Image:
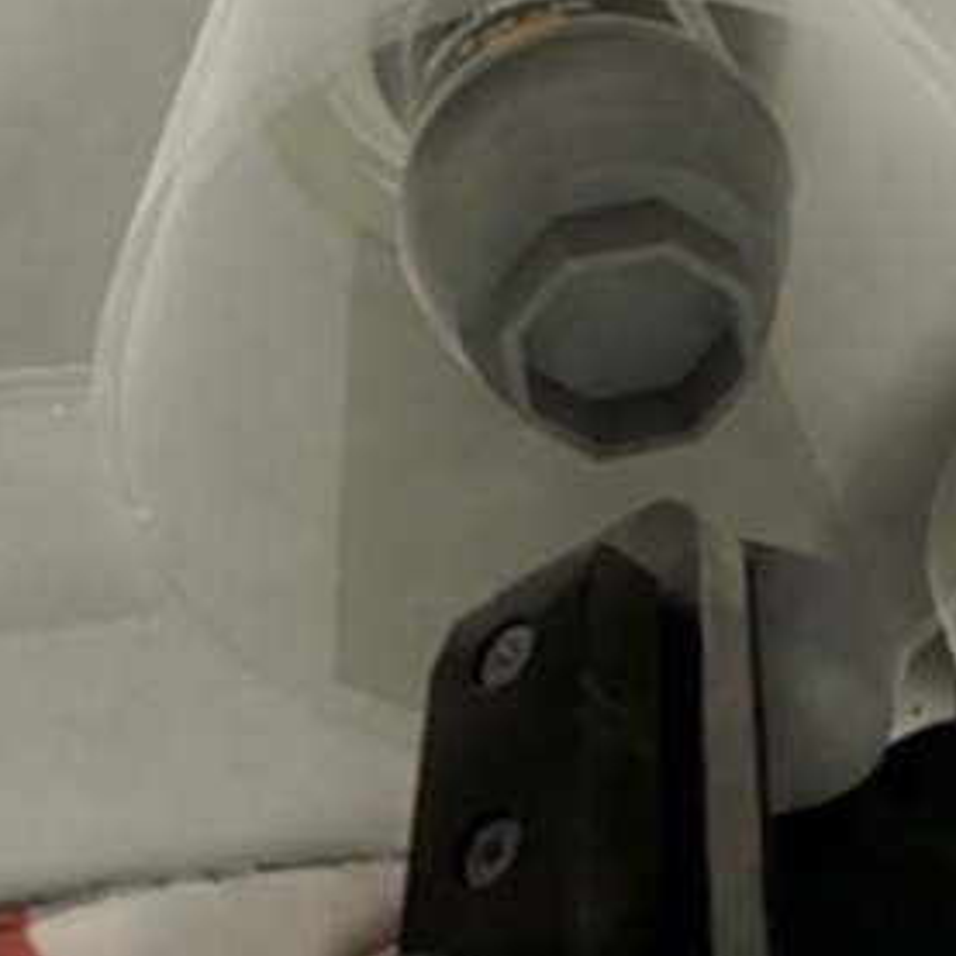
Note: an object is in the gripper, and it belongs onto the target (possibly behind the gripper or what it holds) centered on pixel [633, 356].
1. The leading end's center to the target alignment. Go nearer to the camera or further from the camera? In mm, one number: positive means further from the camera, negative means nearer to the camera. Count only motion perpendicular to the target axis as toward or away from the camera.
-11.2
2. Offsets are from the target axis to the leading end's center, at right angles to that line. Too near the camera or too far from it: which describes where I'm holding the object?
Too far from it.
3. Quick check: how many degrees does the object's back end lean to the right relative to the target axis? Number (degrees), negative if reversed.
-19
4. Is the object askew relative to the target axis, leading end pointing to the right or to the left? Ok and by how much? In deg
Right, 19°
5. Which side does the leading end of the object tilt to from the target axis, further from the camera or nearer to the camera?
Nearer
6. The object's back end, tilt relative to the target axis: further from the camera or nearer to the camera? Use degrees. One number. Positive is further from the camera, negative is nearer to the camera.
11
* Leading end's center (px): (722, 639)
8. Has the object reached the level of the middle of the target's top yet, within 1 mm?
No
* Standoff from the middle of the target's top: 24.7 mm
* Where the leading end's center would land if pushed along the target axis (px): (670, 447)
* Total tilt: 22°
